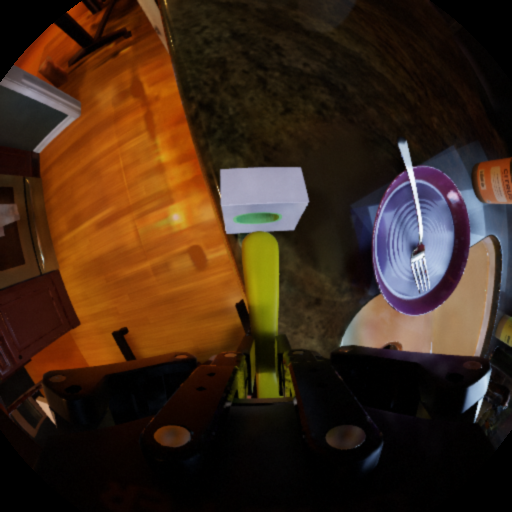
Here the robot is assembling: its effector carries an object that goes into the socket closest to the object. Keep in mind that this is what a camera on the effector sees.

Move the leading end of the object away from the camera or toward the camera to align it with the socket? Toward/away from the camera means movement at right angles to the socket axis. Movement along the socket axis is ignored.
away
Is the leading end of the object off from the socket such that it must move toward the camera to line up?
no
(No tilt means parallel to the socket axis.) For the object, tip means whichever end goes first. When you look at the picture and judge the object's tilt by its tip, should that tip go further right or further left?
The tip should go further left.
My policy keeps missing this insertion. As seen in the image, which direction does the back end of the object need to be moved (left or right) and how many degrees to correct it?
Right, 3 degrees
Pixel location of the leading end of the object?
(259, 231)
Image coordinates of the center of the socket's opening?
(257, 218)
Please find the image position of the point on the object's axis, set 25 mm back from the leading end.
(260, 269)
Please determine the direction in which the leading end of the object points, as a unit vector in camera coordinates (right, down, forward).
[-0.04, -0.96, 0.29]
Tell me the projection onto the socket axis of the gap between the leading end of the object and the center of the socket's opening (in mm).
10.9
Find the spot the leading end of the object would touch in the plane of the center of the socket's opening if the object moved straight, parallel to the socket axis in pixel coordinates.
(257, 216)
